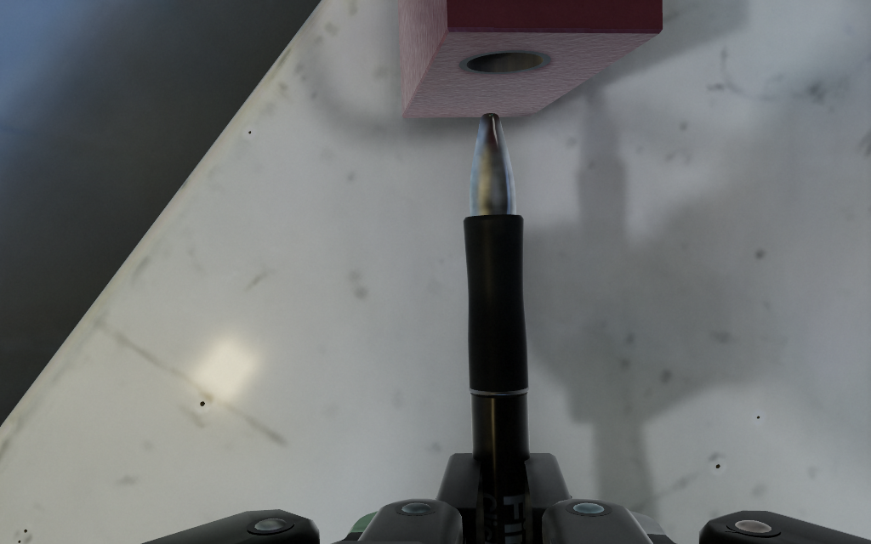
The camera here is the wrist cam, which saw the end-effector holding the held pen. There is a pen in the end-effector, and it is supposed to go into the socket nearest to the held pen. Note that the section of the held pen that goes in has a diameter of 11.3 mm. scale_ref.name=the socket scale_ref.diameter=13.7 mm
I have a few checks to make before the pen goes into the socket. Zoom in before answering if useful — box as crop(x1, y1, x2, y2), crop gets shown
crop(270, 10, 590, 330)
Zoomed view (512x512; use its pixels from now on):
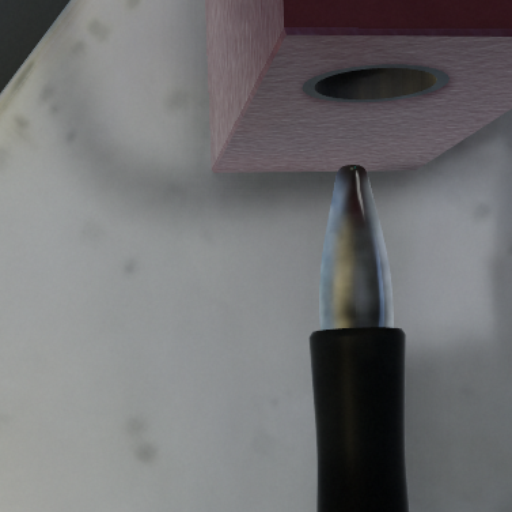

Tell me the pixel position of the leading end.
(351, 167)

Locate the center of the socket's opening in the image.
(375, 84)

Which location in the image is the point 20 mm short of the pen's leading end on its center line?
(358, 338)

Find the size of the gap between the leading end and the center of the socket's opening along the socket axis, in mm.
8

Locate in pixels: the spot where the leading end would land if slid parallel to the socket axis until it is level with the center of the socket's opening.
(349, 94)

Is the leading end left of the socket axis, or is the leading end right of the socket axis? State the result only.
left

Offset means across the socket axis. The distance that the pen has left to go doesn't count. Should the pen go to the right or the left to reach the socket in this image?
The right

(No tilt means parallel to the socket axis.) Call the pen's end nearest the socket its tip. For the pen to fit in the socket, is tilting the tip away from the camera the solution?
No

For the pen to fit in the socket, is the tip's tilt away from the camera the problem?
Yes

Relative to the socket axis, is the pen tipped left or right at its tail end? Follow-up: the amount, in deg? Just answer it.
1 deg right

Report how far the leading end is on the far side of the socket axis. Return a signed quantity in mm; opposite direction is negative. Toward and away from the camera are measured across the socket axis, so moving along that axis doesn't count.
4
